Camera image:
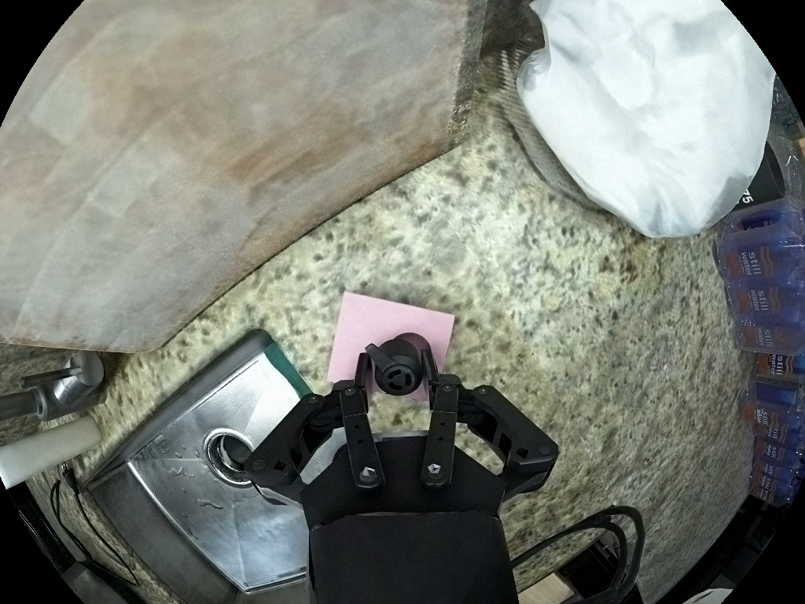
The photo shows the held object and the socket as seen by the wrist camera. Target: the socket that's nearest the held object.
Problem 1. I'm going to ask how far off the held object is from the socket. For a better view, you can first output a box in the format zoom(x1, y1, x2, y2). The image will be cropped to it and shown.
zoom(340, 300, 450, 410)
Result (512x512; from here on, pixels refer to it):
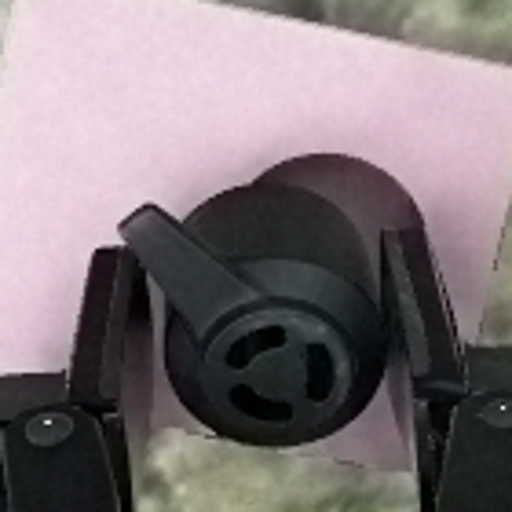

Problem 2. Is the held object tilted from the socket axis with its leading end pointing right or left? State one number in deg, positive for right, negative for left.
-2

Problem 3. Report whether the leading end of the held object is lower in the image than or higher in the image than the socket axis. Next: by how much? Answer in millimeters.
lower, 2.3 mm

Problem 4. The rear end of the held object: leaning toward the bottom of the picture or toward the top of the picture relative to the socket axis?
down

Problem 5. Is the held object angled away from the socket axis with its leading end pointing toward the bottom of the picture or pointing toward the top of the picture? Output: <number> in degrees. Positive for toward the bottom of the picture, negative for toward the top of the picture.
-15

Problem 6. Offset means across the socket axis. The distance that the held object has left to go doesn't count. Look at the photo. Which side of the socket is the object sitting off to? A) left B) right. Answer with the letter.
A

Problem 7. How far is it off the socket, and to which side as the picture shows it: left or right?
9.4 mm to the left
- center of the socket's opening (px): (326, 252)
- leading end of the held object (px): (267, 274)
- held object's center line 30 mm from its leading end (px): (281, 369)
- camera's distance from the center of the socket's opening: 22.0 cm
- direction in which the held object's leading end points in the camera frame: [-0.08, -0.25, 0.97]
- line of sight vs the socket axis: 10°
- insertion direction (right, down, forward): [-0.05, 0.01, 1.00]
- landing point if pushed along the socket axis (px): (266, 268)
